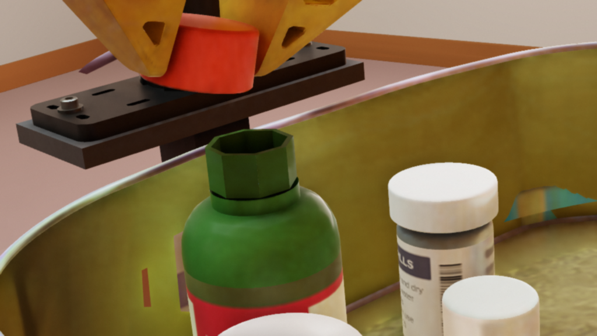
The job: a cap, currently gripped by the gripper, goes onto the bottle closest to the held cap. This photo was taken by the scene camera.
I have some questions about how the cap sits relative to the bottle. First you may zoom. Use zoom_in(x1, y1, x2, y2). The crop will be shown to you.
zoom_in(50, 0, 320, 270)
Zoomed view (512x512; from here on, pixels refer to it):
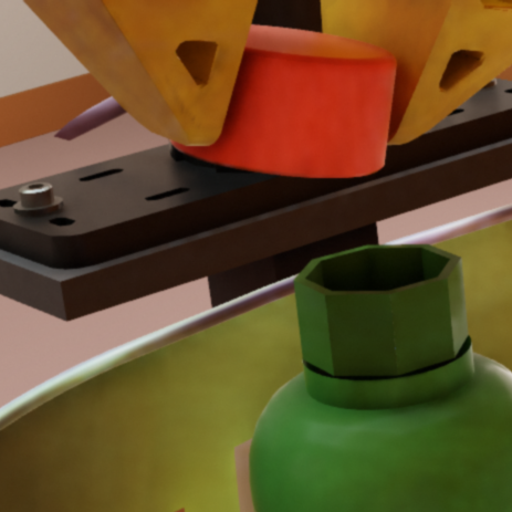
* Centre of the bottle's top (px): (378, 267)
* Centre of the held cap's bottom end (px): (277, 154)
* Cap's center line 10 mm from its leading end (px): (285, 77)
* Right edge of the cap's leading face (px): (383, 166)
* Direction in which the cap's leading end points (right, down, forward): [-0.13, 0.96, 0.25]
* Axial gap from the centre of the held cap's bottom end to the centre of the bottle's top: 16.7 mm
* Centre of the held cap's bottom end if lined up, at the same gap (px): (364, 143)
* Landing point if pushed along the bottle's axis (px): (293, 278)
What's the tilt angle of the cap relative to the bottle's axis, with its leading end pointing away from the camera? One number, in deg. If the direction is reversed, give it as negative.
-3
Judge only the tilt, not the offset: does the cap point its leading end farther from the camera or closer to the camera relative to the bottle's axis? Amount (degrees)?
Closer, 3°
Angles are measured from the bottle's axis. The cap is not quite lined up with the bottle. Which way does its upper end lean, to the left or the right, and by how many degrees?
To the right, 13°
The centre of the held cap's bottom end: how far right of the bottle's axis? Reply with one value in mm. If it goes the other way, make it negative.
-11.2
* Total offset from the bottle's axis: 11.2 mm
